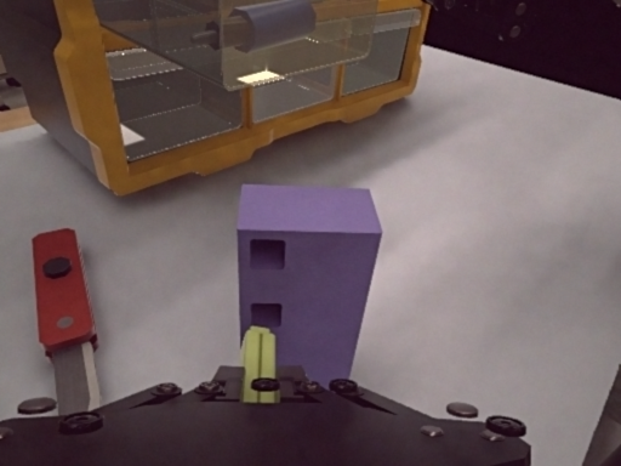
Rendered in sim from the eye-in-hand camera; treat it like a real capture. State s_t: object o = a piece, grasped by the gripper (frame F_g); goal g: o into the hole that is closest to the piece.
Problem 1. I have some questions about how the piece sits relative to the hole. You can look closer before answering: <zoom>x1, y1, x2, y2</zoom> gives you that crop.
<zoom>160, 260, 330, 430</zoom>
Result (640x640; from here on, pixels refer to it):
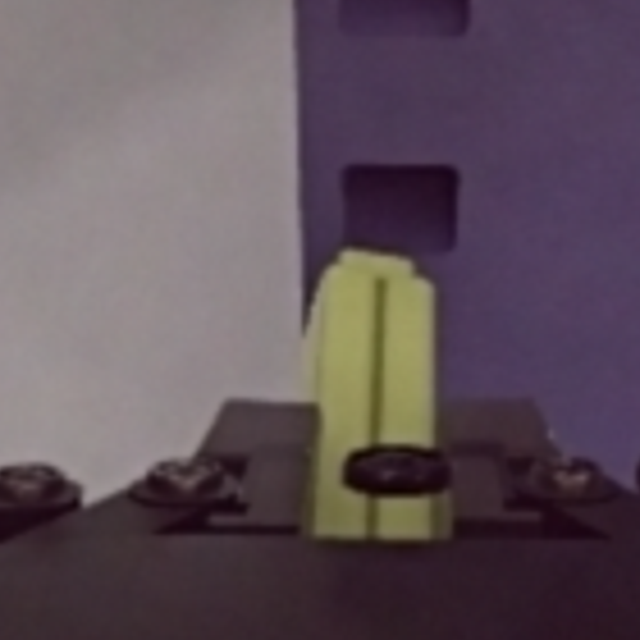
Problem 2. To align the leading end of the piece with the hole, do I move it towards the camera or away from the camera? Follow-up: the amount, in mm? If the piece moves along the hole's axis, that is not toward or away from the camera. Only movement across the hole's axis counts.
Away, 3.7 mm
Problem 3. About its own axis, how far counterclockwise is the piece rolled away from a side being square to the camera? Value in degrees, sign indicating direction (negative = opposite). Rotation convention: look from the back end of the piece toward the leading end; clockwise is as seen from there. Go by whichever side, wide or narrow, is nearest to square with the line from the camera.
-11
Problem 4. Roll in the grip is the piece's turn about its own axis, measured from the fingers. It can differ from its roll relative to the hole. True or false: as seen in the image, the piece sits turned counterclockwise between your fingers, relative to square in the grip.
False
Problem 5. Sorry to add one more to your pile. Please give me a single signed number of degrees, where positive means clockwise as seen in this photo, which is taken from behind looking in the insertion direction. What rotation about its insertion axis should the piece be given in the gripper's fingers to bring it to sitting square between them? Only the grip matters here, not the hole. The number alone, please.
-12
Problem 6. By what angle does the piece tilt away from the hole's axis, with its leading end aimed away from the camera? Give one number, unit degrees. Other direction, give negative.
3
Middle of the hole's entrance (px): (399, 210)
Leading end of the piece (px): (367, 284)
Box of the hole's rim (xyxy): [339, 163, 460, 254]
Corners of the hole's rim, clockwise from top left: (339, 163), (460, 164), (455, 254), (340, 253)
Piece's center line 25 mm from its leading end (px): (355, 513)
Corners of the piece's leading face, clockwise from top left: (340, 244), (416, 256), (392, 323), (319, 312)
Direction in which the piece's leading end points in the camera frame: [-0.06, -0.57, 0.82]
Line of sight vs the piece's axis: 48°
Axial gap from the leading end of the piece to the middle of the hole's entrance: 12.7 mm
